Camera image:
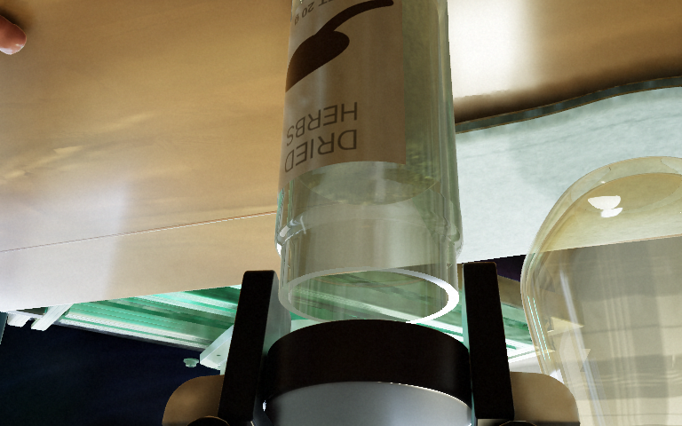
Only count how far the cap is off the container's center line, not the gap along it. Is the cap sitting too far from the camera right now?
Yes

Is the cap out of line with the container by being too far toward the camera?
No

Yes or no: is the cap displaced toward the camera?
No

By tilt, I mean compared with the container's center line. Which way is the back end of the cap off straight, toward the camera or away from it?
Toward the camera, by 8°.

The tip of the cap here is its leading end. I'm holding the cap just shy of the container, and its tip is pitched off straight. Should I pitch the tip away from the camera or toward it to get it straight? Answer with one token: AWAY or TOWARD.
TOWARD

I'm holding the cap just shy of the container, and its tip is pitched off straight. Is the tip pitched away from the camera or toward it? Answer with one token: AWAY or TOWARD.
AWAY
